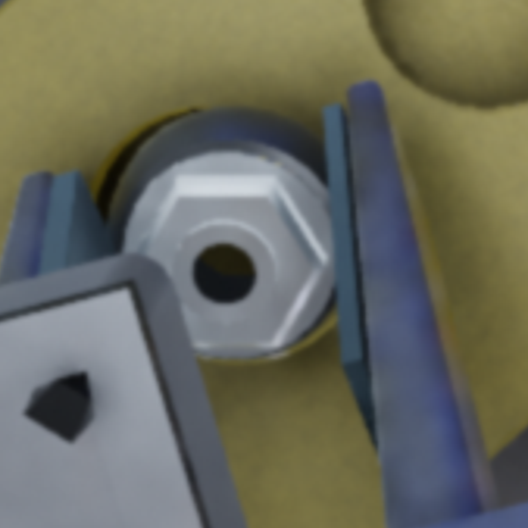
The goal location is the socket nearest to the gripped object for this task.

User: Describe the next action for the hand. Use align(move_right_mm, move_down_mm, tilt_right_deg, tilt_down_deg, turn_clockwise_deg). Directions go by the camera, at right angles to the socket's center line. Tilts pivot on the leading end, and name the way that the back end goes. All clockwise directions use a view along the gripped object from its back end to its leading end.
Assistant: align(-4.9, 1.0, 2, -16, 0)
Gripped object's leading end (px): [238, 229]
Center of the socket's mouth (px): [205, 232]
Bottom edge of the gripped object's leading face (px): [242, 350]
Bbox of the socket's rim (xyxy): [81, 107, 330, 359]
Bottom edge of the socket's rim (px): [204, 360]
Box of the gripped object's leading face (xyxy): [113, 106, 365, 349]
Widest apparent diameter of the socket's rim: 253 px
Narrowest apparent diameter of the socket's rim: 248 px
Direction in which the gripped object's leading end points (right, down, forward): [0.08, -0.18, 0.98]
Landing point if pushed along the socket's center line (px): [245, 224]
